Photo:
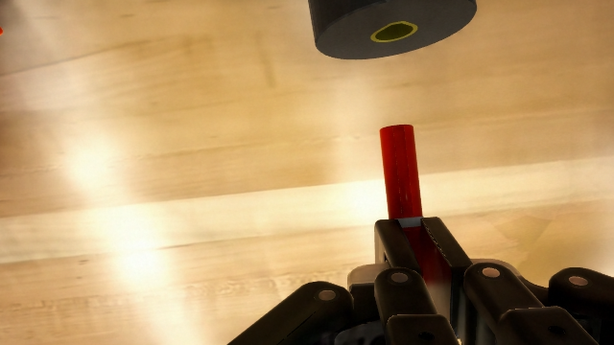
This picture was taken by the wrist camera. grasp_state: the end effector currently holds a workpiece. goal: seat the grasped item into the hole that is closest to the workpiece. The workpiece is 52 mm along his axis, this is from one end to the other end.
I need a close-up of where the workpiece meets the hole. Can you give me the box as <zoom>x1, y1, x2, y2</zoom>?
<zoom>220, 10, 550, 340</zoom>
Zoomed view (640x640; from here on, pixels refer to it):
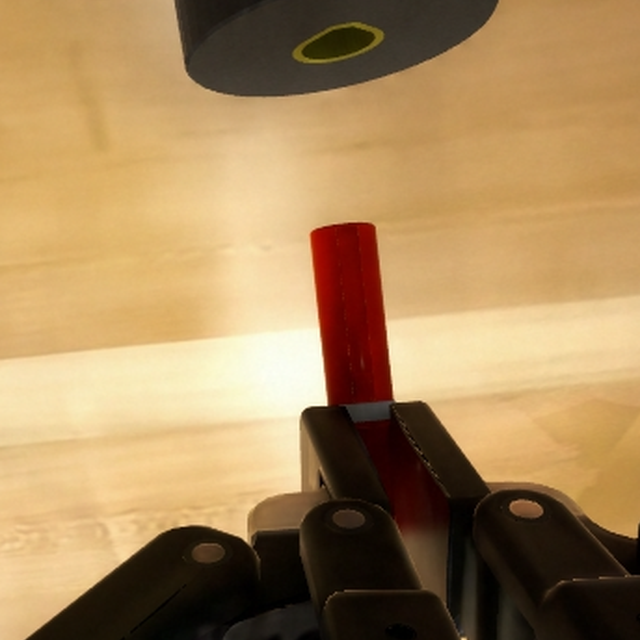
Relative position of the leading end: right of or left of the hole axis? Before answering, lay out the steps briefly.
Leading end at (342, 227), hole at (338, 43)
Gap along the axis ≈ 32.2 mm
Pushed straight in, it lands at (310, 50)
Its miss has a component of 28.7 px left
Scale that way ≈ 5.83 px/mm
Offset = 28.7 / 5.83 = 4.9 mm
=> left
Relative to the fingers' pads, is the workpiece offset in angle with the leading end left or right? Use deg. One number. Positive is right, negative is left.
-2
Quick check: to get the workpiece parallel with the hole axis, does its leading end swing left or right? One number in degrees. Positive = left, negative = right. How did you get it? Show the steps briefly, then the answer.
Leading end at (342, 227)
30 mm back along its center line: (360, 400)
If it were straight, that would be at (373, 399)
The difference has a component of 12.6 px left
At about 5.98 px/mm, that's 12.6 / 5.98 = 2.1 mm
Its rear end leans asin(2.1 / 30) = 4° that way, so its leading end points right
=> +4
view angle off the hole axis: 71 deg
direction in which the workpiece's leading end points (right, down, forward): [-0.09, -0.99, 0.09]
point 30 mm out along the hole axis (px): (368, 209)
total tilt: 4 deg
